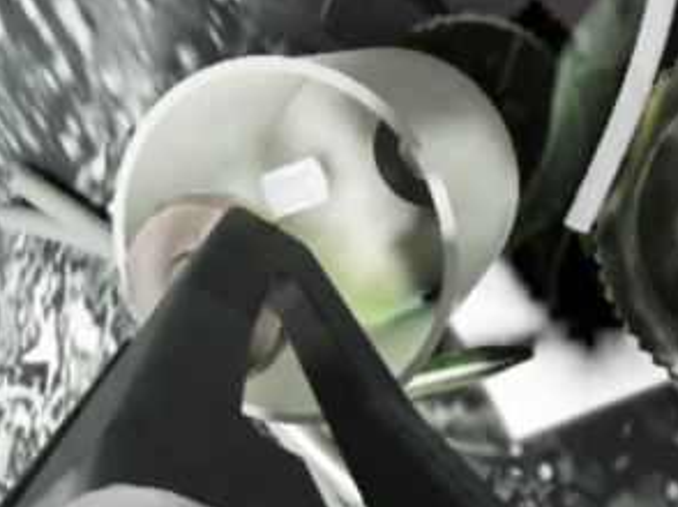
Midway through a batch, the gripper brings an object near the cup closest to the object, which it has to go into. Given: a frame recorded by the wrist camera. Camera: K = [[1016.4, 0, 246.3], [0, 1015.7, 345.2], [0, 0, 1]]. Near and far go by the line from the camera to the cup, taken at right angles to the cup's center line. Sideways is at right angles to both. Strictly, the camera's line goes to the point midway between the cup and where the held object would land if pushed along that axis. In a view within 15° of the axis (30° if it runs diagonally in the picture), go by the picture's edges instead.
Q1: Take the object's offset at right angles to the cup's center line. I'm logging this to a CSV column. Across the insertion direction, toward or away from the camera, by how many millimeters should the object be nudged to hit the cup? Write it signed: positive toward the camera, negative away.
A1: 9

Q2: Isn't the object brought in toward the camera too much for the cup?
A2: No
